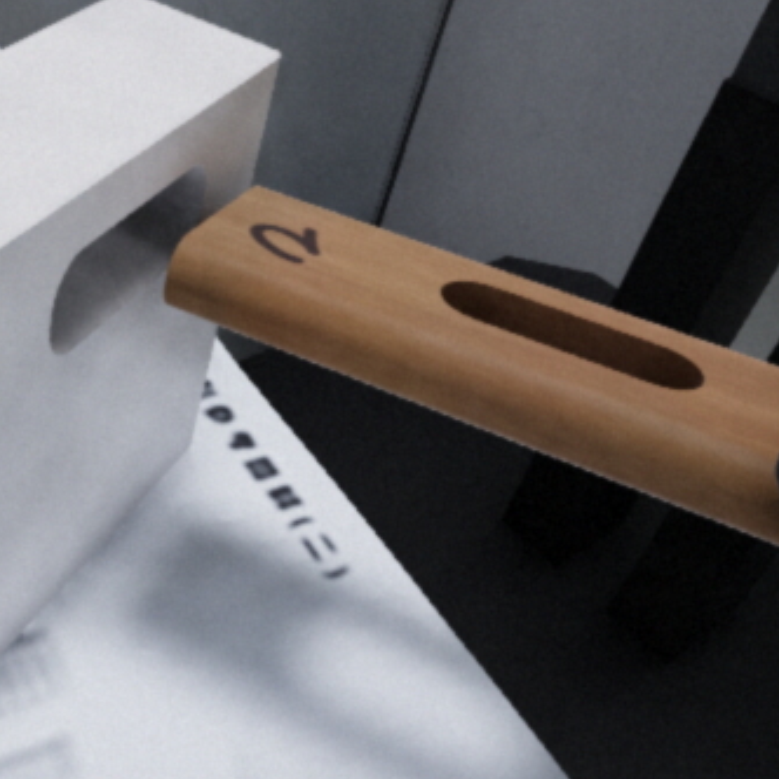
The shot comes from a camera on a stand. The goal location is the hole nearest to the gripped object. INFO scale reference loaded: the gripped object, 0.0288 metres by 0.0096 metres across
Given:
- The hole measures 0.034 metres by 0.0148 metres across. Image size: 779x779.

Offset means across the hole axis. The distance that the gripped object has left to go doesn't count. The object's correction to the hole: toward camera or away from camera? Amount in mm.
Toward camera, 12 mm.

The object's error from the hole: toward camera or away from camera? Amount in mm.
Away from camera, 12 mm.

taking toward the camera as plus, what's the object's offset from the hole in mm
-12 mm

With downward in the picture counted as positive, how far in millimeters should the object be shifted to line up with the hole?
+6 mm

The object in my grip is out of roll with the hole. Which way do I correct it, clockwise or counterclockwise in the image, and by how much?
Counterclockwise, by 8°.

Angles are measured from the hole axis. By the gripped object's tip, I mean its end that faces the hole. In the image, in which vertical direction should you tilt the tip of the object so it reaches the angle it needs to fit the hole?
Up
